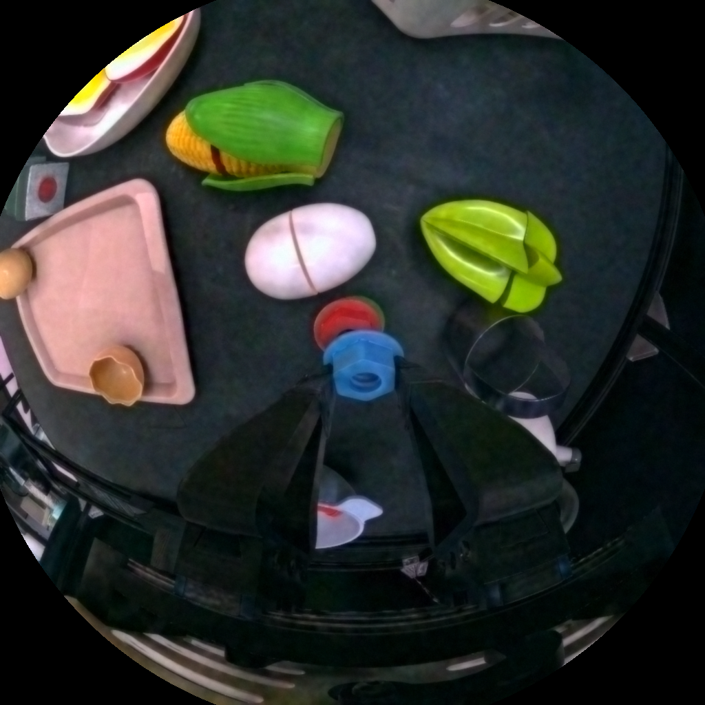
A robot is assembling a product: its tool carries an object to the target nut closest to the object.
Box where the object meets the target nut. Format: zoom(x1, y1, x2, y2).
zoom(300, 300, 430, 430)
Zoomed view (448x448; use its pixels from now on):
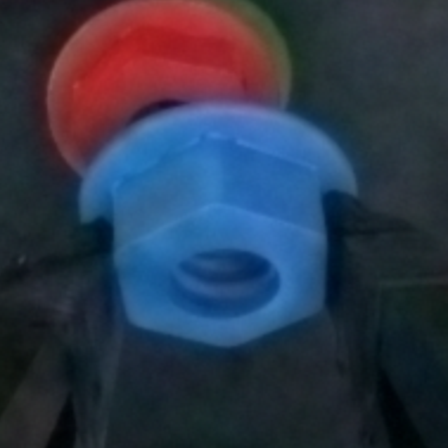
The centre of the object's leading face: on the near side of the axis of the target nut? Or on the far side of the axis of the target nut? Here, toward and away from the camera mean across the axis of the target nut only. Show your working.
Leading end at [217, 201], target nut at [170, 144]
Gap along the axis ≈ 12.4 mm
Pushed straight on, it lands at [208, 152]
Its miss has a component of 14.2 px to the far side
Scale that way ≈ 6.43 px/mm
Offset = 14.2 / 6.43 = 2.2 mm
=> Far side
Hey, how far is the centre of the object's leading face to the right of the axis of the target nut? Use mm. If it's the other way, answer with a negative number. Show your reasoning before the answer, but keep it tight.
Leading end at [217, 201], target nut at [170, 144]
Gap along the axis ≈ 12.4 mm
Pushed straight on, it lands at [208, 152]
Its miss has a component of 36.4 px right
Scale that way ≈ 7.38 px/mm
Offset = 36.4 / 7.38 = 4.9 mm
=> 4.9
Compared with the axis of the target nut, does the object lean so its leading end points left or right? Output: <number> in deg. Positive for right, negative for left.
5
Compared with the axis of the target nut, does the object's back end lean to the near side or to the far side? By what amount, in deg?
Far side, 14°
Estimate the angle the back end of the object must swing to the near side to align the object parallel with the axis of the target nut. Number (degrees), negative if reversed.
14
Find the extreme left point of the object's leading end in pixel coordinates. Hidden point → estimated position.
[82, 214]
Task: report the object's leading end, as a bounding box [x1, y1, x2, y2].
[79, 96, 355, 285]
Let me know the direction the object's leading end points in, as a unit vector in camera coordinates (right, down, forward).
[-0.02, -0.72, 0.70]
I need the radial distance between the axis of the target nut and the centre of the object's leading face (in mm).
5.4 mm
